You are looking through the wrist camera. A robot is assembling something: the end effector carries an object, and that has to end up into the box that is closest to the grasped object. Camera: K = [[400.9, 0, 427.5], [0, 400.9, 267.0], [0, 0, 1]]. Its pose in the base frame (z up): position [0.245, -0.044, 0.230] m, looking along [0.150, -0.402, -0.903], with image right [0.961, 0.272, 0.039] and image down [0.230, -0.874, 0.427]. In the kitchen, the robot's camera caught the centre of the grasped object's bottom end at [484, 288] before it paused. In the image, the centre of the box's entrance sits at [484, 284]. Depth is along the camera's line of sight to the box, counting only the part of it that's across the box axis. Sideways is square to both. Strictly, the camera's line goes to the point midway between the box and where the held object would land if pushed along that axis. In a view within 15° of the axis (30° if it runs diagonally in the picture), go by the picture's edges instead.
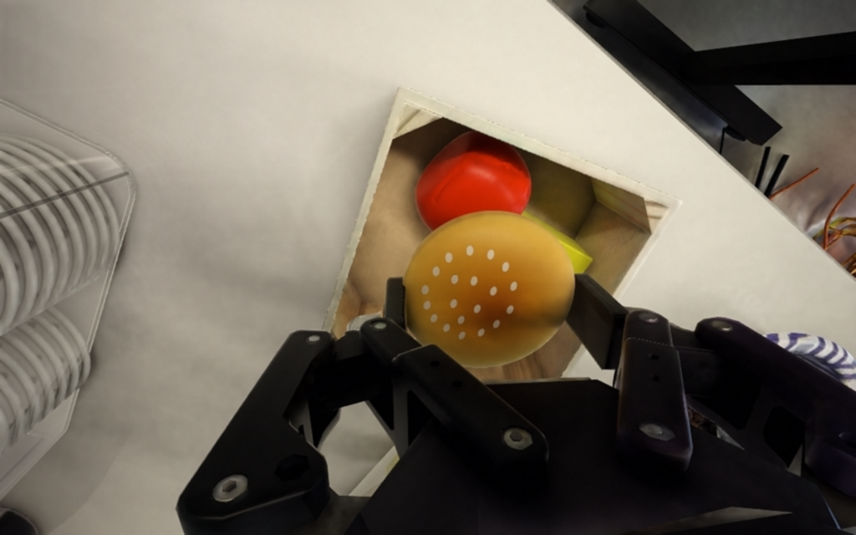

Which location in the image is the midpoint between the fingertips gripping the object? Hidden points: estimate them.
[482, 290]
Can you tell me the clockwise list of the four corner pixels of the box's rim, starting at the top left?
[404, 100], [670, 207], [539, 409], [322, 351]
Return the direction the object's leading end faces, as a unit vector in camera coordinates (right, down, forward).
[-0.05, -0.45, 0.89]
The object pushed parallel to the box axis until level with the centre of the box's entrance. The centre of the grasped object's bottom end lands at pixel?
[476, 266]
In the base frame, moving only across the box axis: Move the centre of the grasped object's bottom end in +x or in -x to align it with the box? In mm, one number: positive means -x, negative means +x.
-7
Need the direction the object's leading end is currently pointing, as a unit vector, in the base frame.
[-0.02, 0.02, -1.00]
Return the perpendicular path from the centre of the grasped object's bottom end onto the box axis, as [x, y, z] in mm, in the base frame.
[6.7, -8.1, 0.0]
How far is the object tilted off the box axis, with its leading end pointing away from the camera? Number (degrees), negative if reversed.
-2
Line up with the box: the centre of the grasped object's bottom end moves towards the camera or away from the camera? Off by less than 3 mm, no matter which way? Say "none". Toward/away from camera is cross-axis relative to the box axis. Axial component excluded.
away
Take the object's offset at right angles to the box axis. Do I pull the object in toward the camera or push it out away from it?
Push it out away from the camera, 10 mm.
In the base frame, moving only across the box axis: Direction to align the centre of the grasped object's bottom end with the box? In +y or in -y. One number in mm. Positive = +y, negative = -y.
-8
